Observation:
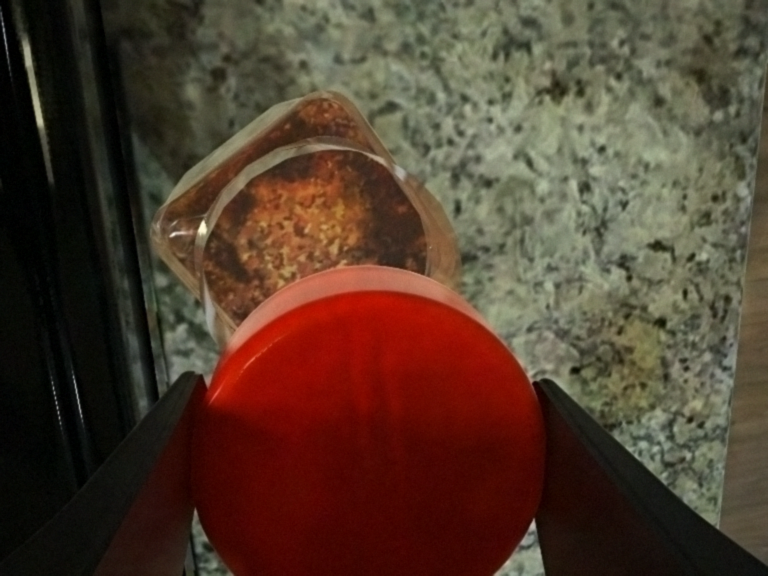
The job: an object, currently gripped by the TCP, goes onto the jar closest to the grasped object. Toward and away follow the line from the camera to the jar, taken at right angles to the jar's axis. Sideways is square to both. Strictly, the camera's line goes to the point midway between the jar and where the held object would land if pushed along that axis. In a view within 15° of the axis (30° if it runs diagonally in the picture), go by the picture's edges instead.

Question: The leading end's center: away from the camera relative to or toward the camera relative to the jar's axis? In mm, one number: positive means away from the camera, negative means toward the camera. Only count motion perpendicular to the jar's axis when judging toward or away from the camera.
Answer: 21.6
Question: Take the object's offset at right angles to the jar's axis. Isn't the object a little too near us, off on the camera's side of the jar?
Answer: No
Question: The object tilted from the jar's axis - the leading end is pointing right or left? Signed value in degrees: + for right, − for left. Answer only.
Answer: 5.2
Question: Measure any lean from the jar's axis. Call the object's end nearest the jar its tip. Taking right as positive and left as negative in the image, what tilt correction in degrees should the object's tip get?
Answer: -5.2°
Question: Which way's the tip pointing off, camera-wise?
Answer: Away from the camera.
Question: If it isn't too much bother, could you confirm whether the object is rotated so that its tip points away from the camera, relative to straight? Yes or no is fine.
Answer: Yes
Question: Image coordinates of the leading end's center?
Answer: (364, 417)
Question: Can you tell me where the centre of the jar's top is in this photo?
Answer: (337, 285)
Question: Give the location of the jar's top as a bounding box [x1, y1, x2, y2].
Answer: [199, 149, 464, 408]
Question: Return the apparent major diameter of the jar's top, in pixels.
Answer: 267 px
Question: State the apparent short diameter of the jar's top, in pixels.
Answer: 253 px
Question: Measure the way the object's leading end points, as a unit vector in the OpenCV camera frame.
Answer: [-0.10, -0.19, 0.98]
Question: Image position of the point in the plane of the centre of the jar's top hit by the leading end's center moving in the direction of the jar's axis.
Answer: (353, 392)
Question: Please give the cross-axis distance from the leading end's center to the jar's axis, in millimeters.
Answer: 22.7 mm
